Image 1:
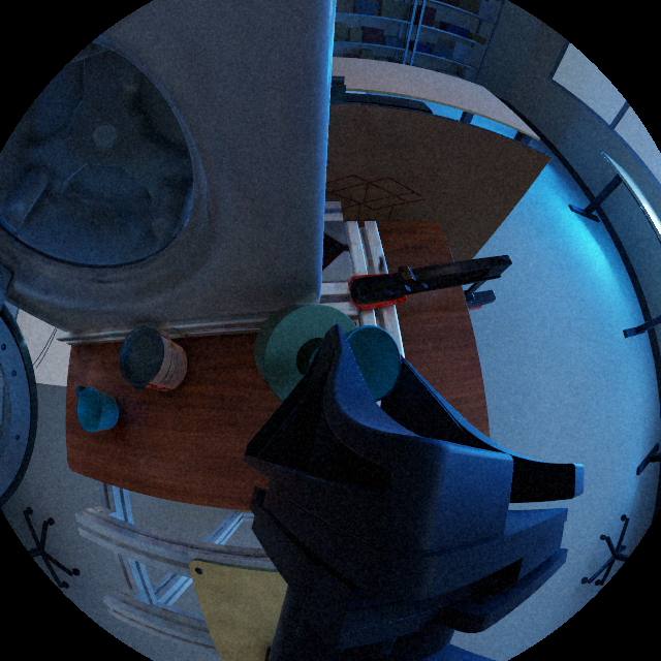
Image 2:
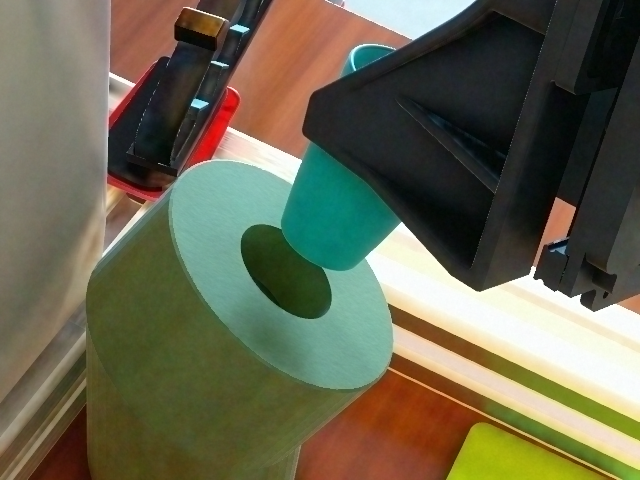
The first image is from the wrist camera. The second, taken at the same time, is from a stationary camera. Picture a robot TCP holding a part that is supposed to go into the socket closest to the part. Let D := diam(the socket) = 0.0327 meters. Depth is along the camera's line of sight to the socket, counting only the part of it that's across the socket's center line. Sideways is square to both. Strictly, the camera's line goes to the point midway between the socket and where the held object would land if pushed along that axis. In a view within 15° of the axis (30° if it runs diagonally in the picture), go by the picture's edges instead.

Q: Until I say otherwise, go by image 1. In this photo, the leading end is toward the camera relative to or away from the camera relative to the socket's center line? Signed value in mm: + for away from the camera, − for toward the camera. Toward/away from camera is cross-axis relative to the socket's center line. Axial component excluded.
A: 1
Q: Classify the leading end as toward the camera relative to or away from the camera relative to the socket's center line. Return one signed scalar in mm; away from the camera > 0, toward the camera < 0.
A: 1
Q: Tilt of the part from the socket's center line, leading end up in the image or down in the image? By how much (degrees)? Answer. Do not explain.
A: 12° down
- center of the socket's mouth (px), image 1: [317, 359]
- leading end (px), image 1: [325, 364]
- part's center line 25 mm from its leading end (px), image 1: [343, 364]
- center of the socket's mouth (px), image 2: [286, 270]
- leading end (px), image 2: [318, 242]
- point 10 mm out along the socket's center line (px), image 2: [308, 250]
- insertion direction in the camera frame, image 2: [-0.63, 0.58, 0.52]
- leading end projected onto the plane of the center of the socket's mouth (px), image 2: [288, 270]
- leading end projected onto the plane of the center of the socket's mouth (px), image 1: [318, 360]
